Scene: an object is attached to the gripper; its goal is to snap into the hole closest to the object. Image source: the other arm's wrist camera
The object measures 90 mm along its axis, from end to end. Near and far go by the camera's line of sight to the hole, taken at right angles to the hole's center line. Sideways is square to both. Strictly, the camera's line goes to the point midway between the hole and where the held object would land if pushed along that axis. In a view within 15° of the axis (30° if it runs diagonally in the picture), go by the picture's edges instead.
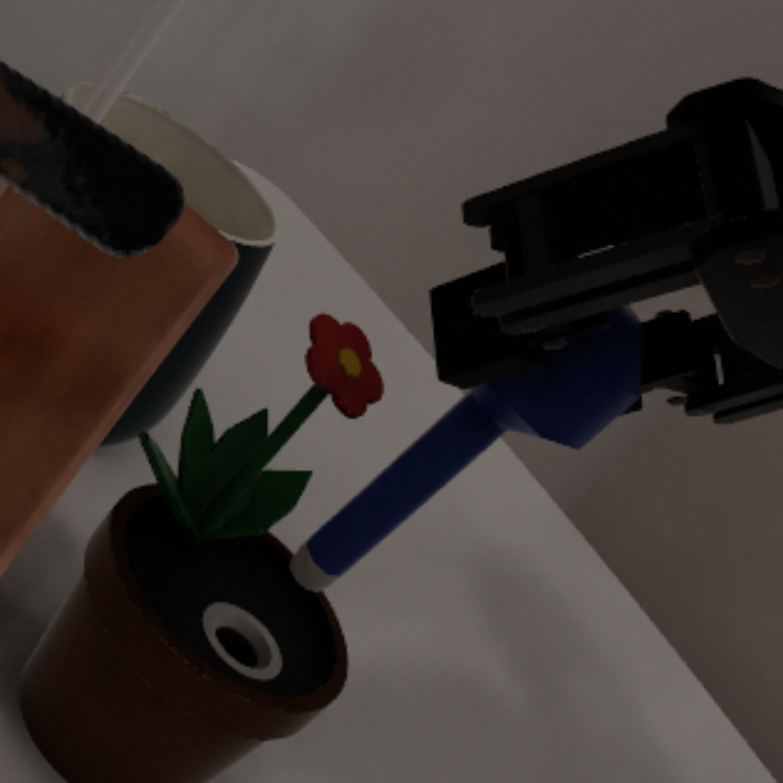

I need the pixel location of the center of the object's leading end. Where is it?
(304, 575)
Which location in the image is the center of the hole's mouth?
(242, 640)
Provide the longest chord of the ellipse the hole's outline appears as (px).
67 px
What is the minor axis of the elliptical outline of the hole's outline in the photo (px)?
36 px
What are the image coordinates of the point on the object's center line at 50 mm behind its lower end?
(465, 431)
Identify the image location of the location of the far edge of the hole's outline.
(255, 627)
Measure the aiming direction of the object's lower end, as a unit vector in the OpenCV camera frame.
[-0.59, 0.58, 0.56]
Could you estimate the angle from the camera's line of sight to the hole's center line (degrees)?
58°
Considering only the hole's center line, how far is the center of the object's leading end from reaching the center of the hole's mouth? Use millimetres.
23.0 mm
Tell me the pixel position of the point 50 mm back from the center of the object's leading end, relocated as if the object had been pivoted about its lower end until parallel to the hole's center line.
(457, 414)
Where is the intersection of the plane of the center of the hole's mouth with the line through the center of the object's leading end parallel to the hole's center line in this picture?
(242, 640)
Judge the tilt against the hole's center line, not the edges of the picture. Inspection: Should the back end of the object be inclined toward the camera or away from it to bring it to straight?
The back end should be inclined 4° away from the camera.
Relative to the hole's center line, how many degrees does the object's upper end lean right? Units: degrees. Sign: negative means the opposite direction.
4
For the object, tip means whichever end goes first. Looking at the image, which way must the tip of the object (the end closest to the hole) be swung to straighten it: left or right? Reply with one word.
right
